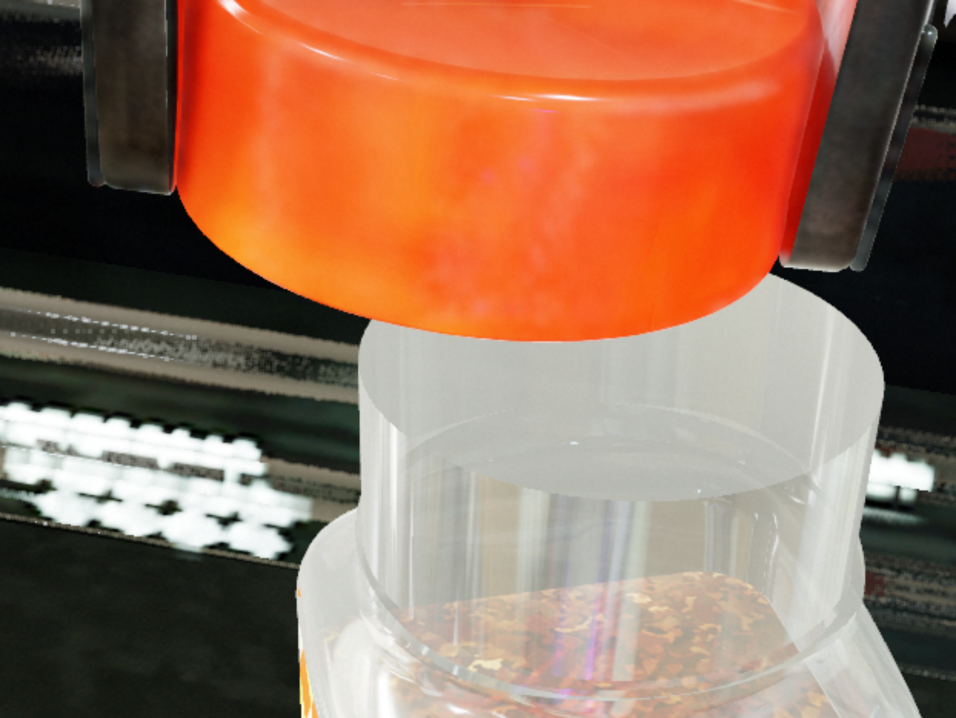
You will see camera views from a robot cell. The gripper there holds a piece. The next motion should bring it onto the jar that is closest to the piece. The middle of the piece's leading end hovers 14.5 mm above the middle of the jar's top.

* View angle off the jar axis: 61.5°
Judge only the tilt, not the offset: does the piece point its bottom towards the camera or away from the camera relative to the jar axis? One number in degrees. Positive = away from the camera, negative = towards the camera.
0.7
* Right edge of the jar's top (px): (885, 371)
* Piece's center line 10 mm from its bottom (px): (496, 93)
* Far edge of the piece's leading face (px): (499, 81)
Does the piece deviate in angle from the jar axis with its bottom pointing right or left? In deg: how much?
4.6° left
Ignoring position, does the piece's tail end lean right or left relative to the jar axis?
Right
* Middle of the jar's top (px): (623, 356)
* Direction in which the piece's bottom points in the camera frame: [-0.15, 0.80, 0.58]
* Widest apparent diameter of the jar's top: 528 px
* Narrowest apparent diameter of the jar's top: 254 px
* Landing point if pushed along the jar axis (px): (480, 335)
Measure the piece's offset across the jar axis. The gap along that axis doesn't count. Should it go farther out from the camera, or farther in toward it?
Farther in toward the camera, 2.6 mm.
